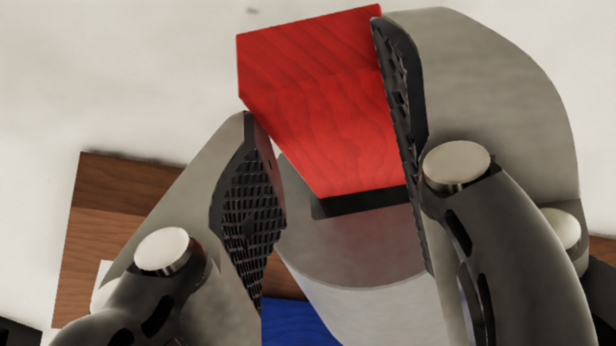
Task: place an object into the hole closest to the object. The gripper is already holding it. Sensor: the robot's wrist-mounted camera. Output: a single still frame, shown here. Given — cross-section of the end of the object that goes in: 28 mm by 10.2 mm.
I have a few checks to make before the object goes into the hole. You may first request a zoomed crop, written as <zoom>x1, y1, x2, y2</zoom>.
<zoom>190, 10, 500, 320</zoom>
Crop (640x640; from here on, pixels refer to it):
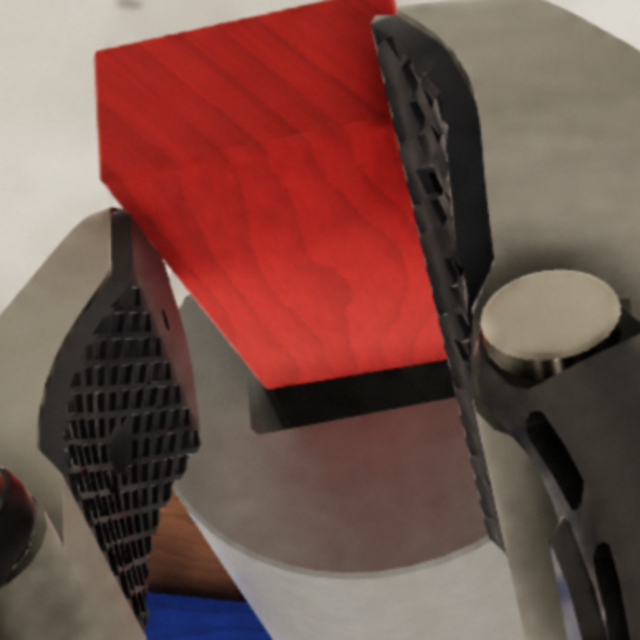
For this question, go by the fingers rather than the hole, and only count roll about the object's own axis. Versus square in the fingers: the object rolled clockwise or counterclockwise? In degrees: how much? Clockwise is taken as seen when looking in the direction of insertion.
0.7 deg clockwise
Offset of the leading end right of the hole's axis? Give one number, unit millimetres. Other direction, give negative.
0
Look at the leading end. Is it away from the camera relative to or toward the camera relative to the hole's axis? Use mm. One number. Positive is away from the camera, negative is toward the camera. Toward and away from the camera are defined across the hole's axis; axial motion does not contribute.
0
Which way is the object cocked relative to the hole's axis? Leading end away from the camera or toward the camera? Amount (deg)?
11.5 deg away
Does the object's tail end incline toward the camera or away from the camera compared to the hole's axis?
toward
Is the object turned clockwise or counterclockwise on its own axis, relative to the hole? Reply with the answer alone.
clockwise
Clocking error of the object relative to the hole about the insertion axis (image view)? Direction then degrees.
CW 1.6 deg
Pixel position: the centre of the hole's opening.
(366, 364)
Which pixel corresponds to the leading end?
(364, 357)
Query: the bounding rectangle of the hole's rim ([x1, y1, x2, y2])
[244, 293, 499, 436]
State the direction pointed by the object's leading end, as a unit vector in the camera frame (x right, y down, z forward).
[0.24, 0.37, 0.90]
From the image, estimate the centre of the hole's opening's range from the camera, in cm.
18.1 cm
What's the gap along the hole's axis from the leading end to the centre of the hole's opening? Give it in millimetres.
2 mm
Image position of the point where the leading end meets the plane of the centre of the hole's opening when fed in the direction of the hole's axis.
(367, 366)
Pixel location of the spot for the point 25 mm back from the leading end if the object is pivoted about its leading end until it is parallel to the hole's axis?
(324, 244)
